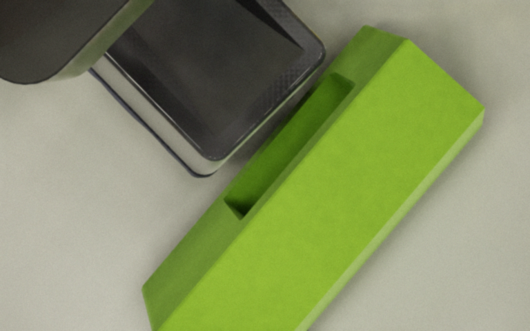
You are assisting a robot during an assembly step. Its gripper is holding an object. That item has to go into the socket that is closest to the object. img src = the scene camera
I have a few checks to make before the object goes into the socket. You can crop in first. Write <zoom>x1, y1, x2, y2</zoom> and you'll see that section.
<zoom>130, 0, 440, 310</zoom>
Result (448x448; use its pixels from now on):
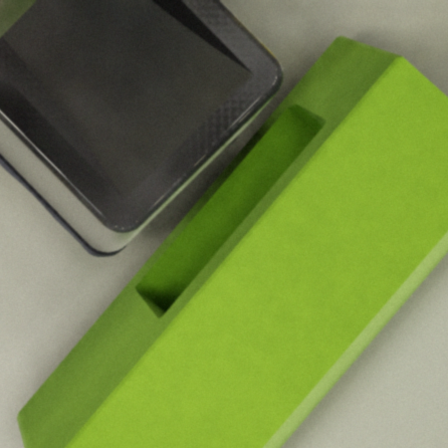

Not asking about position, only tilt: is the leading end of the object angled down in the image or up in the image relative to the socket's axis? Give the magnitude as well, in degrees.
5° down
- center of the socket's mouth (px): [227, 207]

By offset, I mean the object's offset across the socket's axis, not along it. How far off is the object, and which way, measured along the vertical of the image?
1.2 mm toward the top
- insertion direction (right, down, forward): [0.75, 0.62, 0.24]

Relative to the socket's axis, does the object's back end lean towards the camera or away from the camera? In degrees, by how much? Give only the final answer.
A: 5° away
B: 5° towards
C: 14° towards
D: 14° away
D

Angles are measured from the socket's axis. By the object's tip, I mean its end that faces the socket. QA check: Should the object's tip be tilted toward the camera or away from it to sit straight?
The tip should be tilted 14° away from the camera.
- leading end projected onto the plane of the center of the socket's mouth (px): [222, 196]
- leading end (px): [197, 174]

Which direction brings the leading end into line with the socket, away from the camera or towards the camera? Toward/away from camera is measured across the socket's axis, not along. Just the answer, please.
towards

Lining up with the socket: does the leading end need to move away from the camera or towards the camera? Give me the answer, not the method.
towards
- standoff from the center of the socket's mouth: 6.9 mm
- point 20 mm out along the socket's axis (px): [150, 143]

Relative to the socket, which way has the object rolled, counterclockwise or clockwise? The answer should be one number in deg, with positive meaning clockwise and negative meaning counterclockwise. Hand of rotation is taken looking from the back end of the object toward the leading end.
-14
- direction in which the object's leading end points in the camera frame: [0.70, 0.71, 0.00]
